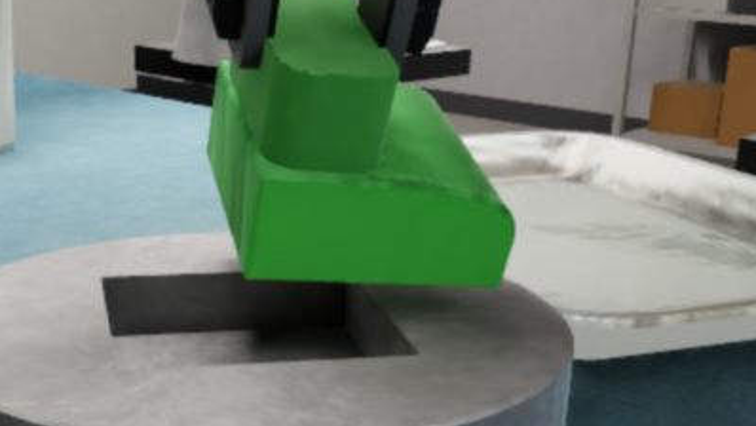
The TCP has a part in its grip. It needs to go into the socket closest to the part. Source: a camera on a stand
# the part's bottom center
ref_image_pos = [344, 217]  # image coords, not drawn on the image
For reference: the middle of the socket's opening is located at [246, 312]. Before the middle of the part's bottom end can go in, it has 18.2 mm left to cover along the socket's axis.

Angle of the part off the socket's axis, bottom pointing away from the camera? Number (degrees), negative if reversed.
+14

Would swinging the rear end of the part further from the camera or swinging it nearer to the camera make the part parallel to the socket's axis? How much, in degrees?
14 degrees further

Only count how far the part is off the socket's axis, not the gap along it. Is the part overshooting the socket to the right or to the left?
right

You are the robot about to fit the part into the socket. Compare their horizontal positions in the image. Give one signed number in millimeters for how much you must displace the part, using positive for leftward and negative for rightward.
+23.7 mm

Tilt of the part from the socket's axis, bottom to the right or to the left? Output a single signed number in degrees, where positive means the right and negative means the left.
-8

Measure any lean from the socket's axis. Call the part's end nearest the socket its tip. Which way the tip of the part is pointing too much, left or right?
It points too much to the left.

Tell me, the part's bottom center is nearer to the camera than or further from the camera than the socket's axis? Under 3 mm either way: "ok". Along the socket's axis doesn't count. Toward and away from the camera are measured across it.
further
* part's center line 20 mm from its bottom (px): [359, 145]
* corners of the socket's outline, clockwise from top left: [100, 276], [347, 267], [420, 355], [117, 370]
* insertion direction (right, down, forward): [-0.02, 0.93, 0.37]
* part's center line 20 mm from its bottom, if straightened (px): [347, 138]
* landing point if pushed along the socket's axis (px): [341, 285]
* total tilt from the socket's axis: 16 degrees
